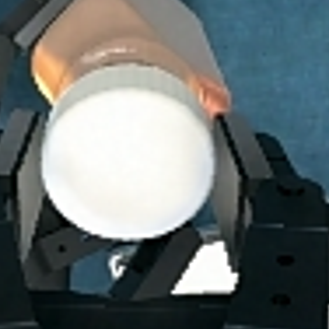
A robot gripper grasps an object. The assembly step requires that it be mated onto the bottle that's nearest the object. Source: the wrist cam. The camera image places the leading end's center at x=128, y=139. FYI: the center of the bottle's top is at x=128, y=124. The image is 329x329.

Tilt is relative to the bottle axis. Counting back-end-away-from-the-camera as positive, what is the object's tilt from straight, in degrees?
8 degrees
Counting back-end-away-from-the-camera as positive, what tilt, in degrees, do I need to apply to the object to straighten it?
-8 degrees
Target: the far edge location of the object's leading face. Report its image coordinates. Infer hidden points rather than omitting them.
x=123, y=207
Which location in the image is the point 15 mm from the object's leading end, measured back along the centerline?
x=128, y=171
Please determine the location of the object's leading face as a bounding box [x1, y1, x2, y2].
[45, 63, 210, 206]
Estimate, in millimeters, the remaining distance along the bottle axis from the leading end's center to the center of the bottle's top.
Hard to tell at this size: about 0 to 13 mm. A closer look would settle it.
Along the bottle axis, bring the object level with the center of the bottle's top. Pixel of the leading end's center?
x=129, y=125
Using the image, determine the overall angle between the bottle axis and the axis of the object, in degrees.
8°
